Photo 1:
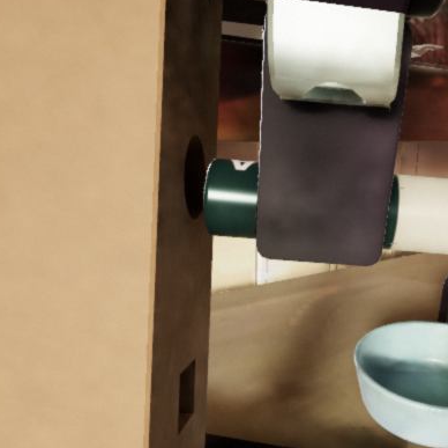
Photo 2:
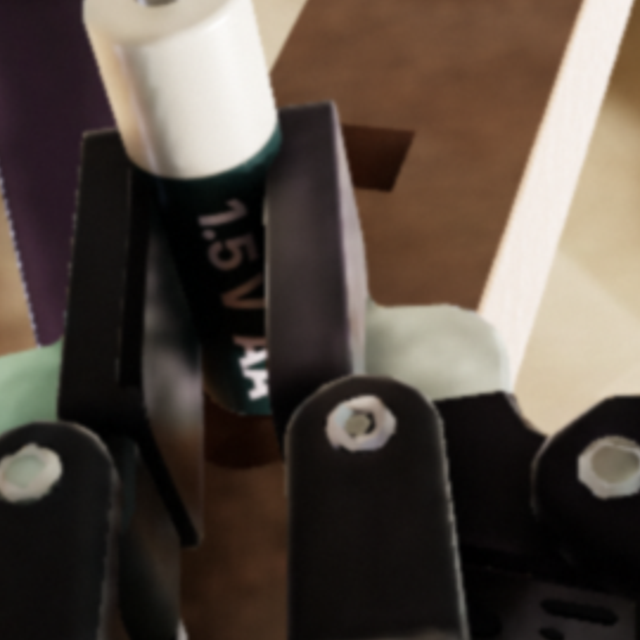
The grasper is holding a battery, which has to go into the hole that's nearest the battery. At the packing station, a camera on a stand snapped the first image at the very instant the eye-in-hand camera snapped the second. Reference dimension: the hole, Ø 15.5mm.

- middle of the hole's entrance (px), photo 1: (195, 178)
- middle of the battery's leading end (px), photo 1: (208, 196)
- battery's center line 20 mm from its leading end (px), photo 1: (317, 205)
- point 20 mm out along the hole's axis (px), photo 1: (303, 183)
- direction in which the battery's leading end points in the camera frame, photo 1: [-0.99, -0.08, -0.06]
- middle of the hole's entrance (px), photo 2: (251, 410)
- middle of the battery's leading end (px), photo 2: (267, 371)
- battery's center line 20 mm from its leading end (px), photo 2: (230, 238)
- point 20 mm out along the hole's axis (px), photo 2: (212, 286)
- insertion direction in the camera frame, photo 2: [0.15, 0.64, 0.75]
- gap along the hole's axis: 0.003 m
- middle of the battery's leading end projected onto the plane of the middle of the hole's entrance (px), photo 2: (272, 388)
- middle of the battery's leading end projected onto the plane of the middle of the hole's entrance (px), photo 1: (193, 195)

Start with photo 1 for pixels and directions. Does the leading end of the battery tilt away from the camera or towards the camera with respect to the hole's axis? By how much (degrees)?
0.3 deg towards

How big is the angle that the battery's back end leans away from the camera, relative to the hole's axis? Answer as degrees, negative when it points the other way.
+0.3

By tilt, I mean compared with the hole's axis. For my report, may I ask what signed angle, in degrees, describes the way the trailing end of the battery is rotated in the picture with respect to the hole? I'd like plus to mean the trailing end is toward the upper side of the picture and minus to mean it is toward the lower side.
-2.1°

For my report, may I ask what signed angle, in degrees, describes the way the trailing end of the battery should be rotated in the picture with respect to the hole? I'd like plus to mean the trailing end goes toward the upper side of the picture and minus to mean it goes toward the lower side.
+2.1°

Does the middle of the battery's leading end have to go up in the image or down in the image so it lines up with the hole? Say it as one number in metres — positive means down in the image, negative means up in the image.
-0.003

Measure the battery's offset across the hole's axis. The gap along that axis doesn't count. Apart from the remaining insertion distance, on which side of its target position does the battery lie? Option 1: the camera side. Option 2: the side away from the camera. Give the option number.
1

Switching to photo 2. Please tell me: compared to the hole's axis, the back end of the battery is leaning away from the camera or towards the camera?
away

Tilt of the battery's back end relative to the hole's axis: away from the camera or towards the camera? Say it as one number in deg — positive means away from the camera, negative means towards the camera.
+2.0
